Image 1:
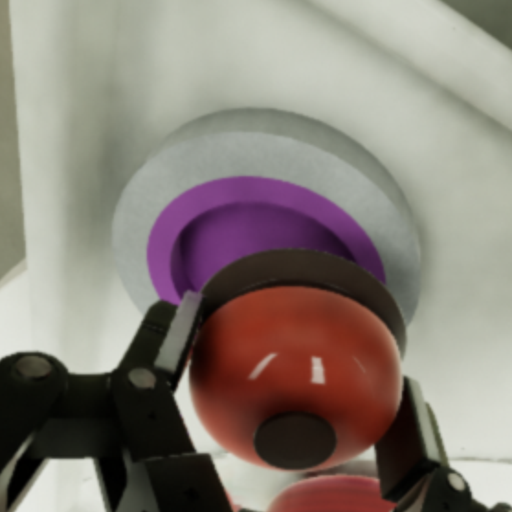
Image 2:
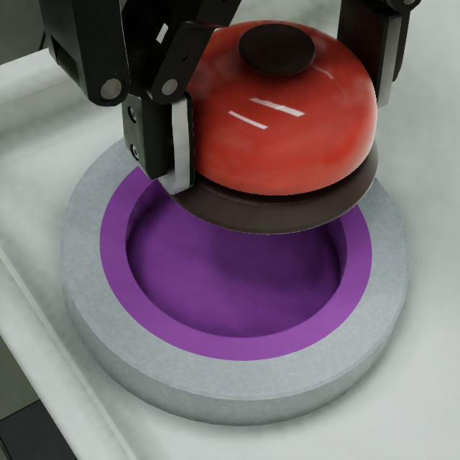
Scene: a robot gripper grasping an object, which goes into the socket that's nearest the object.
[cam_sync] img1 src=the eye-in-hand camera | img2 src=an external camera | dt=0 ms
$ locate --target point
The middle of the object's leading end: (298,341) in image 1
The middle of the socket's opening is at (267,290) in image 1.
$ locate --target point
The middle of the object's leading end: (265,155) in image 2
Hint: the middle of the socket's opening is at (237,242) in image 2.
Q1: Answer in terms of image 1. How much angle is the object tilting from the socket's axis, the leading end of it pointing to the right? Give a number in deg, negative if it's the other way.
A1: -3

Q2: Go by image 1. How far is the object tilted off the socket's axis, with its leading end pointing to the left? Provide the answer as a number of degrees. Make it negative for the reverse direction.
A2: 3

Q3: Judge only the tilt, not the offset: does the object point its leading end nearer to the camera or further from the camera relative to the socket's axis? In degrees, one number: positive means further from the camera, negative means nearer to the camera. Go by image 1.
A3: 7

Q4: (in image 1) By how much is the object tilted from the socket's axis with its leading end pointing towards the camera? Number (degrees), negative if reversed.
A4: -7

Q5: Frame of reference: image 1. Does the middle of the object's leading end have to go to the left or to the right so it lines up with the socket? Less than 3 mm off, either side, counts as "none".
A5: Left

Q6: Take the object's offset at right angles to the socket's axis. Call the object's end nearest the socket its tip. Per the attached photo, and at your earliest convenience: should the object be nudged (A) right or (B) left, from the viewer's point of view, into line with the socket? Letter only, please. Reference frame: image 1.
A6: B

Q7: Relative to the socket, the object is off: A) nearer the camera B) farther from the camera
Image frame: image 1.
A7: A

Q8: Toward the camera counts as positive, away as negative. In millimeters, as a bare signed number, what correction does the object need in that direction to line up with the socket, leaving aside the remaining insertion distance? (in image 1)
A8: -6.0
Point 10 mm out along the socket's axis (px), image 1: (262,308)
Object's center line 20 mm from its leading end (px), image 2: (269,107)
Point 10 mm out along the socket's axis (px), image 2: (240,224)
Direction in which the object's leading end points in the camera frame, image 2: [-0.04, 0.68, 0.74]
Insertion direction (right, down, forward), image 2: [-0.10, 0.57, 0.81]
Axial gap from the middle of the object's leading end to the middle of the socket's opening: 28.1 mm
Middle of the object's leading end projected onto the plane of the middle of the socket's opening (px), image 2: (255,207)
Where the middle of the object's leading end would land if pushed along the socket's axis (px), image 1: (308,288)

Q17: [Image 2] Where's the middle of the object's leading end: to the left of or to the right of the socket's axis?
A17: Right

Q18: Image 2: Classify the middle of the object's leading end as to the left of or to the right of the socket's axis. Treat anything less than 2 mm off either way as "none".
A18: Right
